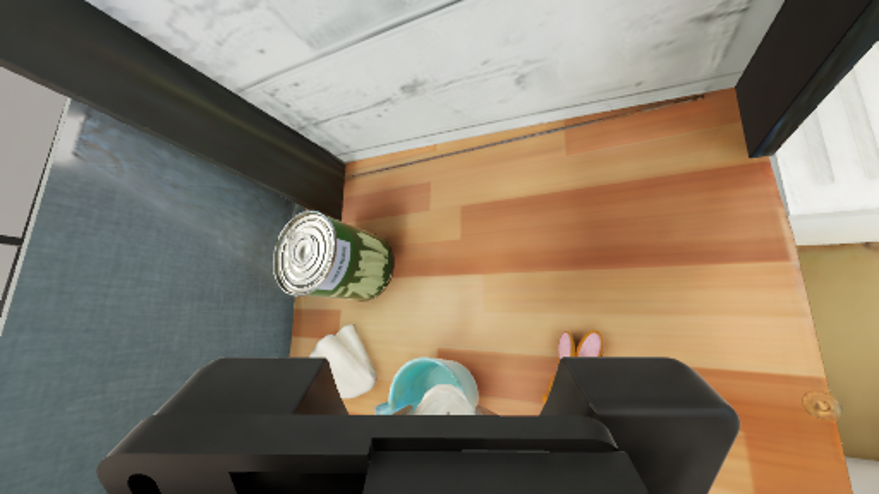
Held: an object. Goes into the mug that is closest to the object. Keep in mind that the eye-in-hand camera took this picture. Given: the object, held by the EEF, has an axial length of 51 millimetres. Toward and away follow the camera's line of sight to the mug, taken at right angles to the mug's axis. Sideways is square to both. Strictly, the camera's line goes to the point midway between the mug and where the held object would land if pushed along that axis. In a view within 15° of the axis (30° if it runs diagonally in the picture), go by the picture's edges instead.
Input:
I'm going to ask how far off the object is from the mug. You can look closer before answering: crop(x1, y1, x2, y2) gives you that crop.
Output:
crop(330, 234, 590, 494)
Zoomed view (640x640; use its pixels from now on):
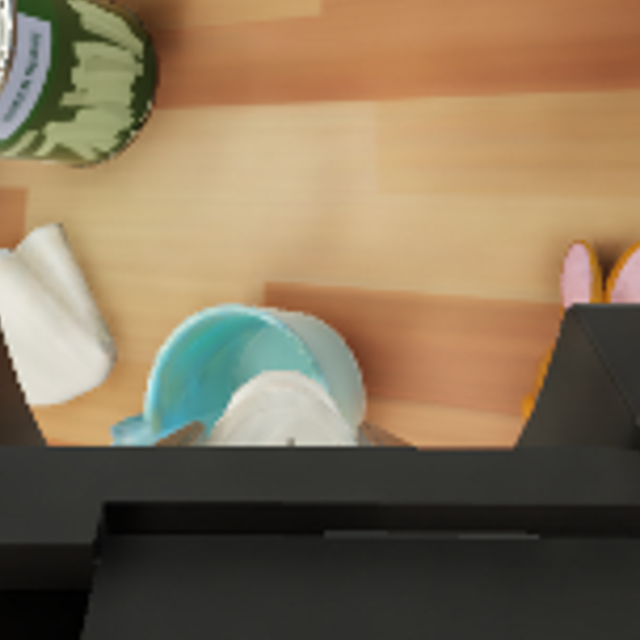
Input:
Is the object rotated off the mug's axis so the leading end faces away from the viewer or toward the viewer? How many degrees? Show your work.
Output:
Leading end at [281, 436]
10 mm back along its center line: [281, 443]
If it were straight, that would be at [262, 447]
The difference has a component of 16.8 px toward the viewer
At about 3.86 px/mm, that's 16.8 / 3.86 = 4.4 mm
Its back end leans asin(4.4 / 10) = 26° that way, so its leading end points away from the viewer
Answer: Away, 26°
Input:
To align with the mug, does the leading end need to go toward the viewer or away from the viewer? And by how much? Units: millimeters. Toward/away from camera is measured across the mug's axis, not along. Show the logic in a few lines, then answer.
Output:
Leading end at [281, 436], mug at [233, 420]
Gap along the axis ≈ 14.8 mm
Pushed straight in, it lands at [306, 422]
Its miss has a component of 67.3 px toward the viewer
Scale that way ≈ 3.36 px/mm
Offset = 67.3 / 3.36 = 20.0 mm
Answer: Away, 20.0 mm
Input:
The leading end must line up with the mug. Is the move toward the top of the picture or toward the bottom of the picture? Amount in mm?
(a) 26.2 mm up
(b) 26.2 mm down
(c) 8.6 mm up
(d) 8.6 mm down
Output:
c
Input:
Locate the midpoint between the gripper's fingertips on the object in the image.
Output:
[275, 441]
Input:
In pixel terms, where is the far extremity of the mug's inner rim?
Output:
[156, 460]
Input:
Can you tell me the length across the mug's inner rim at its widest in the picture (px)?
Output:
227 px
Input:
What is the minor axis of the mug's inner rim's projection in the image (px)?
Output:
175 px
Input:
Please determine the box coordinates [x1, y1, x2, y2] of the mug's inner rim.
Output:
[148, 311, 328, 536]
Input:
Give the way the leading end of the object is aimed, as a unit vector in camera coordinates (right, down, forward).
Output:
[0.02, 0.34, 0.94]
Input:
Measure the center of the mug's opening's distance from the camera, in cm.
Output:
23.1 cm
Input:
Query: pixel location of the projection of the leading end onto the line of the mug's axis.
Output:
[204, 433]
